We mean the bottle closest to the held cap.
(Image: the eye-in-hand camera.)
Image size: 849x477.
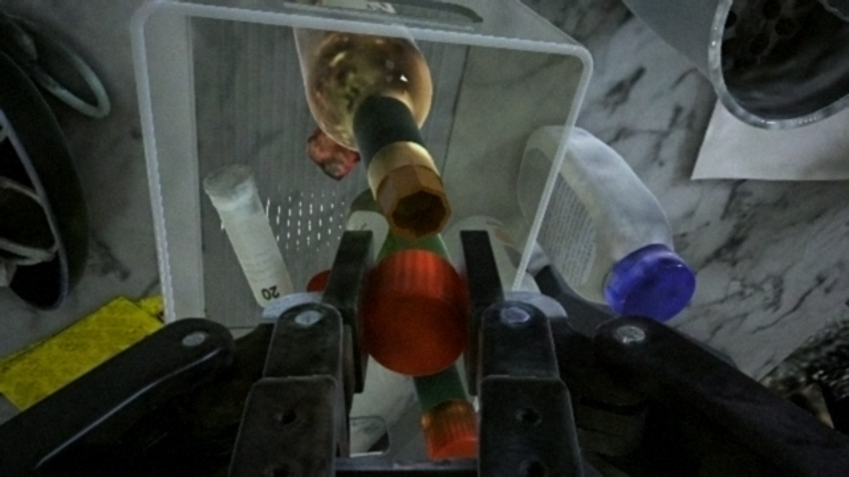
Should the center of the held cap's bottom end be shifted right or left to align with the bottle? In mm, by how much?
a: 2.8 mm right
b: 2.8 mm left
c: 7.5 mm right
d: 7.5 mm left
c
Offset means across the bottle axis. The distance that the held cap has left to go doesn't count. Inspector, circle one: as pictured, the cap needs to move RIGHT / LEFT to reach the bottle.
Right
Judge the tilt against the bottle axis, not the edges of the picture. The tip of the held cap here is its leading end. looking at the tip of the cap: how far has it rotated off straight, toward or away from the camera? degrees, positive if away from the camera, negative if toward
+13°
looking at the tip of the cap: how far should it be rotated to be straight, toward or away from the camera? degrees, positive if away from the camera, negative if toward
-13°
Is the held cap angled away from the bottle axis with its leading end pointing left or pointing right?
right
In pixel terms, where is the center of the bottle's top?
(418, 215)
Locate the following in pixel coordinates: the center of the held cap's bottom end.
(414, 290)
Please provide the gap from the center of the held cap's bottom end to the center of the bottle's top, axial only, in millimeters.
27.5 mm
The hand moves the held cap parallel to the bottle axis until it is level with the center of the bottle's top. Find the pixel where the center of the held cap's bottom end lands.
(393, 225)
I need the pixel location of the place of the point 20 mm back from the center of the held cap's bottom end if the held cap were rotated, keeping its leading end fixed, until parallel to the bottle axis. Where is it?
(434, 350)
